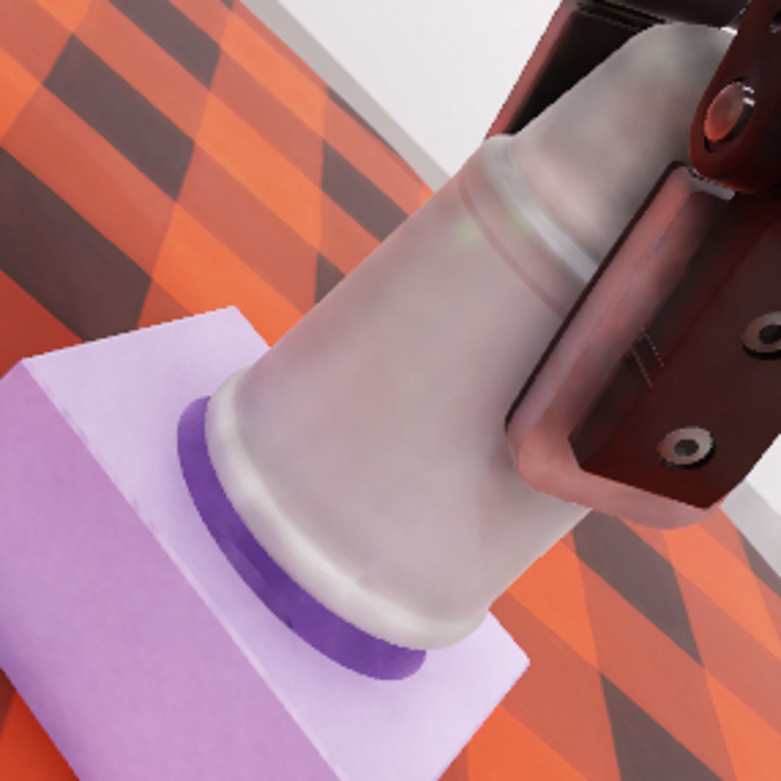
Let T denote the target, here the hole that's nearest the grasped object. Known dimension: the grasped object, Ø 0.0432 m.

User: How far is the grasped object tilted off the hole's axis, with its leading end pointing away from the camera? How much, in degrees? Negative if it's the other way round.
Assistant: 4
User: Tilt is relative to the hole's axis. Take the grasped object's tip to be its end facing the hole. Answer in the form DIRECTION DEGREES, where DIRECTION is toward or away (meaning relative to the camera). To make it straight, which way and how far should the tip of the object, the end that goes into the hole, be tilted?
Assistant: toward 4
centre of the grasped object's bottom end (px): [337, 509]
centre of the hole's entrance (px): [304, 530]
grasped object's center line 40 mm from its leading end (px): [564, 296]
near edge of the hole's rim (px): [241, 579]
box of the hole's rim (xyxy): [177, 397, 427, 680]
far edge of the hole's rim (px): [356, 488]
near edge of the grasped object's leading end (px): [270, 564]
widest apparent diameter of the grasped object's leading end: 350 px
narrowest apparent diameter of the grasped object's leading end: 156 px
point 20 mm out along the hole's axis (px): [418, 438]
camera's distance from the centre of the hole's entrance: 19.9 cm
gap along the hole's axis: 6 mm
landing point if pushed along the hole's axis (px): [307, 533]
